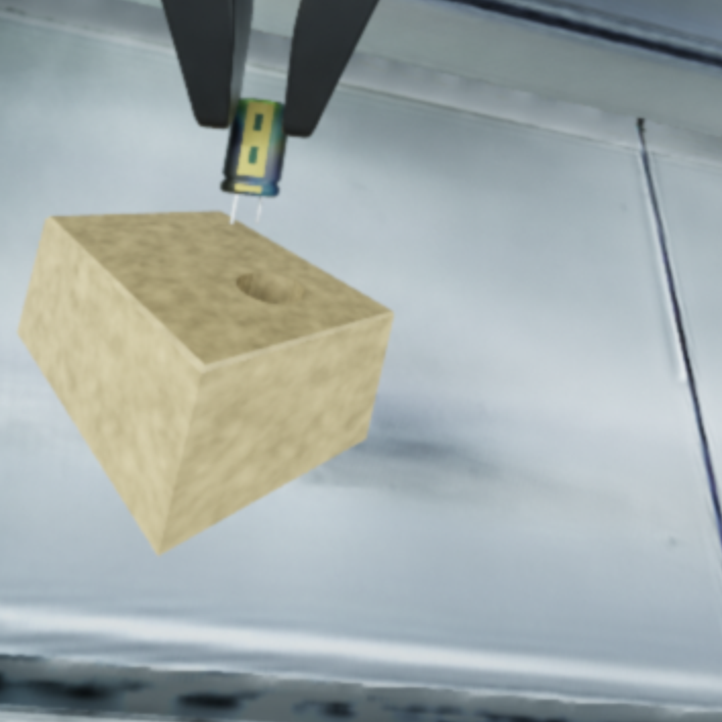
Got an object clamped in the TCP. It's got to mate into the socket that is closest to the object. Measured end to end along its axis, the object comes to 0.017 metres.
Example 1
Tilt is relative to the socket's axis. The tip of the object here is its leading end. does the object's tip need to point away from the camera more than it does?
yes

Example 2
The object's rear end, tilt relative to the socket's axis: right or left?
Left

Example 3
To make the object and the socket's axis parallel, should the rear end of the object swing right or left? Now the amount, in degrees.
5° right

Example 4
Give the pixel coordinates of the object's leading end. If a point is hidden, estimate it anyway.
(244, 224)

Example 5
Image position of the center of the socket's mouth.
(271, 287)

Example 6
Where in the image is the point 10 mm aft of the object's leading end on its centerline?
(255, 153)

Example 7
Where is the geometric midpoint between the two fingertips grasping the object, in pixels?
(265, 123)

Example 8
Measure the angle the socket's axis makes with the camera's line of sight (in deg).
68

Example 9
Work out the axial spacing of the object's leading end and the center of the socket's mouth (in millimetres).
7.9

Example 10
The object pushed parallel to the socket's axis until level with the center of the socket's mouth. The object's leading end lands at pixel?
(231, 280)

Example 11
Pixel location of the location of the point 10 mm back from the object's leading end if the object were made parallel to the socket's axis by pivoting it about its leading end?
(261, 155)

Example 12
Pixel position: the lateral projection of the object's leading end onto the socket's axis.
(284, 232)
